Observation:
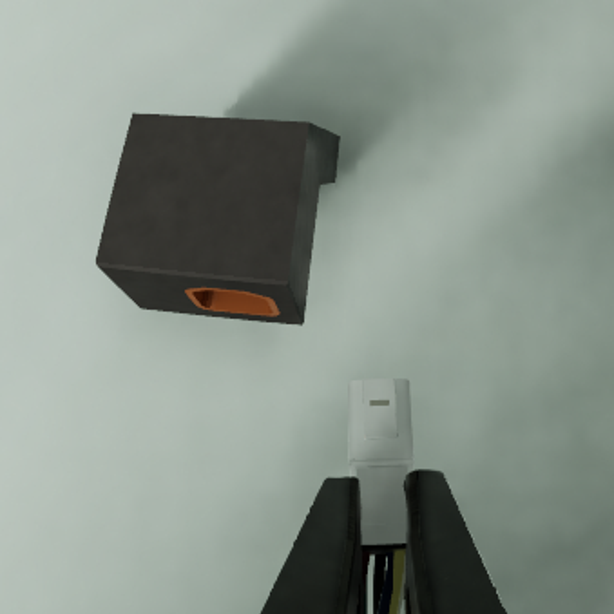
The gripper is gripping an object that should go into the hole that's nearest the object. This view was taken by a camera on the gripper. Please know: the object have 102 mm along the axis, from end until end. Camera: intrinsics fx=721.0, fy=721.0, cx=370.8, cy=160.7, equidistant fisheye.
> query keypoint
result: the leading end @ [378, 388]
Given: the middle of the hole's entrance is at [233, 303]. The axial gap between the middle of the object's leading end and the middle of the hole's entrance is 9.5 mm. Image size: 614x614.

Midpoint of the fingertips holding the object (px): [383, 497]
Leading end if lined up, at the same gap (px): [224, 362]
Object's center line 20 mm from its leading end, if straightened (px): [369, 511]
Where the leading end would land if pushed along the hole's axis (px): [383, 331]
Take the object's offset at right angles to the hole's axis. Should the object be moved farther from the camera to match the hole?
No
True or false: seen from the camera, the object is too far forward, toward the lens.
False
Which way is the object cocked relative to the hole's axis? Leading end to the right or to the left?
Left
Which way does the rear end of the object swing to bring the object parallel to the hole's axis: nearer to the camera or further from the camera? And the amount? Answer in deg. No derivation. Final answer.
Further, 13 degrees
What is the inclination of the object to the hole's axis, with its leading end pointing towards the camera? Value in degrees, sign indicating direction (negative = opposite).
-13
